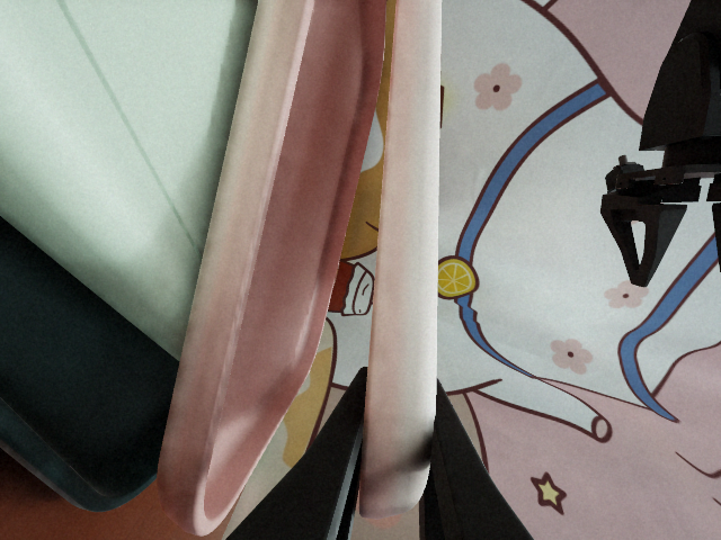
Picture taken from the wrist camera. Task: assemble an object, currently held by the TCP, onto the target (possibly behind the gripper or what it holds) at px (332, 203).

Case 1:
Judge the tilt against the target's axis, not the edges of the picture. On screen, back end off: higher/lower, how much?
Higher, 10°

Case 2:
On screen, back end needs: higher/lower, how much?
Lower, 10°

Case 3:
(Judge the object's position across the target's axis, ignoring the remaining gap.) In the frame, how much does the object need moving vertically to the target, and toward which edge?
1.9 mm, toward the bottom edge

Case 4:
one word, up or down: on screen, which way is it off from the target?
up

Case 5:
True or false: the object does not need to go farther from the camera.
True

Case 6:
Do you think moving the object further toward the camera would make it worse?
No

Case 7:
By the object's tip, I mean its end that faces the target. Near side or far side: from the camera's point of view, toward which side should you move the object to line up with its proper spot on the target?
Near side
